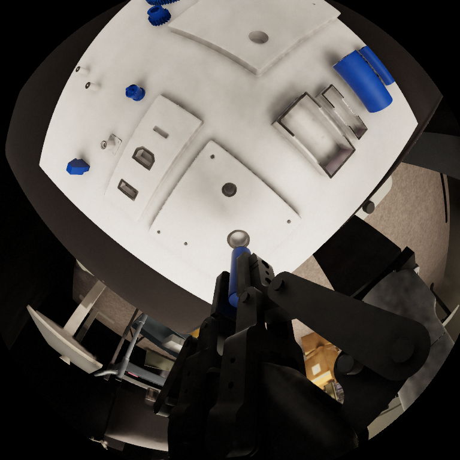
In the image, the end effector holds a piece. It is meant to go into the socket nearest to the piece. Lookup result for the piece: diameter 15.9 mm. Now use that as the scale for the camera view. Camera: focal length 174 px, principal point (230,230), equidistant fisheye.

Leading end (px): (241,254)
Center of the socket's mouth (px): (238,239)
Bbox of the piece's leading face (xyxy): [231, 245, 251, 262]
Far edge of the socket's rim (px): (239,247)
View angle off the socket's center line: 29°
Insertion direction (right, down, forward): [0.03, -0.43, 0.90]
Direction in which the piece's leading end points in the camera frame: [0.05, -0.44, 0.90]
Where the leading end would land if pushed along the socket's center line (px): (240,237)
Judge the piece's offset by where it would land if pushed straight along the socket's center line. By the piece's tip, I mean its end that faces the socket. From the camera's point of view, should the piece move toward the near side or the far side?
Toward the far side.
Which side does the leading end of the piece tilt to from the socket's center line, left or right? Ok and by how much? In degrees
Can't tell exactly from this view: probably between 7° left and 23° right. A closer look or another angle would help.
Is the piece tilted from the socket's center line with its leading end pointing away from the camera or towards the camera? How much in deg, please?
Can't tell exactly from this view: probably between 5° towards and 24° away. I'd look again from closer, or from another side.
